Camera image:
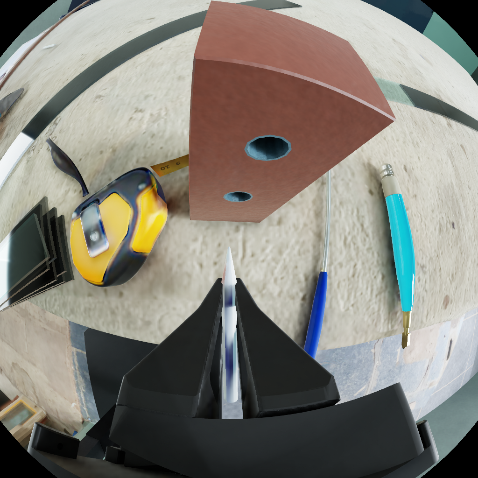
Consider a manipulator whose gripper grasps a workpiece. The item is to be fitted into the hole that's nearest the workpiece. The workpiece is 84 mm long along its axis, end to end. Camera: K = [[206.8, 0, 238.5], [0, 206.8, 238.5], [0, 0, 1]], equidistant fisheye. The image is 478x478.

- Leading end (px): [229, 246]
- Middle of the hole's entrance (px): [238, 197]
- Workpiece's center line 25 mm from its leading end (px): [229, 297]
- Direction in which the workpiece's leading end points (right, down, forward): [-0.01, -0.99, 0.16]
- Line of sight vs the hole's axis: 69°
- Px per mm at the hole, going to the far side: 0.7
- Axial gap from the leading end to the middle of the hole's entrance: 23.4 mm
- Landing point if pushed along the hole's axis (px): [228, 202]
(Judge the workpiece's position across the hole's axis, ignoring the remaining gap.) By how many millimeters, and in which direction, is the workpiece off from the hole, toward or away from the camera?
7.2 mm away from the camera
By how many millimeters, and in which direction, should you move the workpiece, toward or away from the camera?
7.2 mm toward the camera
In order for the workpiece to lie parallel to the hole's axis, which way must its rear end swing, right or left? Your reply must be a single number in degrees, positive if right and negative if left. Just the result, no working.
+1
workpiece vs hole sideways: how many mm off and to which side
4.7 mm, left
